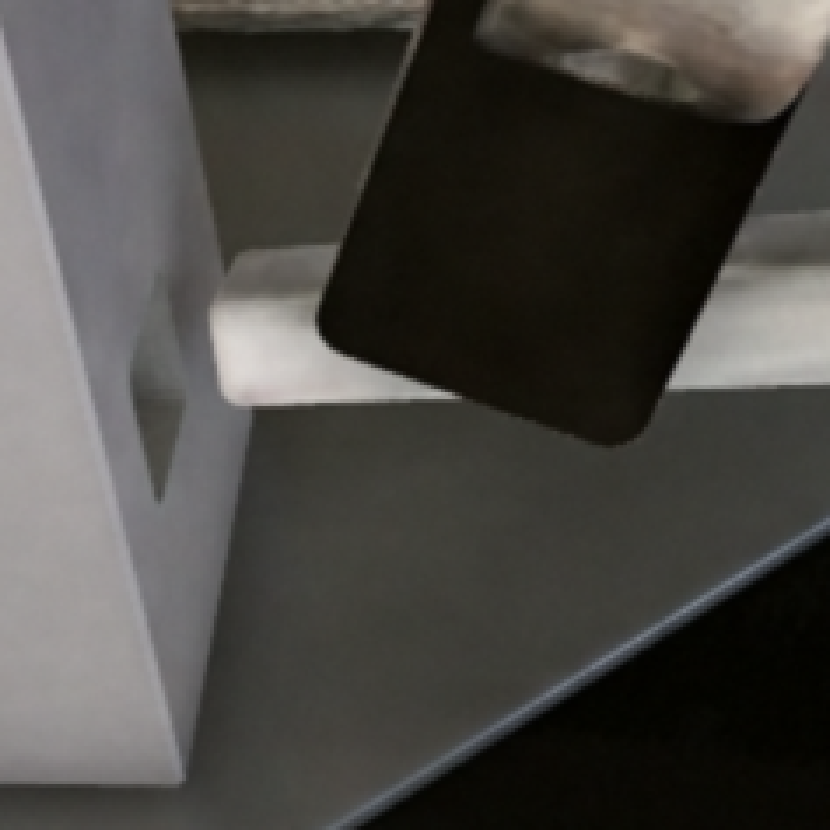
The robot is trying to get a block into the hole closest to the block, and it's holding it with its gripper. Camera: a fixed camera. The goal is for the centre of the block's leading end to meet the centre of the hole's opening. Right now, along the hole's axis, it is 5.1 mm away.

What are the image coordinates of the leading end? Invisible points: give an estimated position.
(225, 327)
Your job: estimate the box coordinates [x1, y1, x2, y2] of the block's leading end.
[201, 245, 247, 413]
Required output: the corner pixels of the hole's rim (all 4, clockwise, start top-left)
(160, 261), (188, 390), (158, 515), (126, 378)
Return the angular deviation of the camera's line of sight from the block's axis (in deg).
77
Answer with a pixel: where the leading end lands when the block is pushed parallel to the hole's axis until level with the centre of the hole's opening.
(157, 331)
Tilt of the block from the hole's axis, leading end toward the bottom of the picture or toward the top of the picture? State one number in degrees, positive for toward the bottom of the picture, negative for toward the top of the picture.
-1
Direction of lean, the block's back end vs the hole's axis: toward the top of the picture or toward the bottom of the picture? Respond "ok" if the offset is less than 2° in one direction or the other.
ok
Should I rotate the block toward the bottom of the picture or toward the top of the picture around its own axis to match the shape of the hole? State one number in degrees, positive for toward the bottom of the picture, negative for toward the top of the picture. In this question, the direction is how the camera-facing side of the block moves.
10
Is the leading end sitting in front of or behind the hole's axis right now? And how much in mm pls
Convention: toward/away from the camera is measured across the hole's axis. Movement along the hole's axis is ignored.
1 mm behind
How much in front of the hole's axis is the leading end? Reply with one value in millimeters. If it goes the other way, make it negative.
-1
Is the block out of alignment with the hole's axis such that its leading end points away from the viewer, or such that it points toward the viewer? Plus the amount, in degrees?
2° away
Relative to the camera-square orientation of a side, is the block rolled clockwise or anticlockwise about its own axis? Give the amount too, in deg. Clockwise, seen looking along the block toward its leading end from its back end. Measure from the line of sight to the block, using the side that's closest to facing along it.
22° anticlockwise
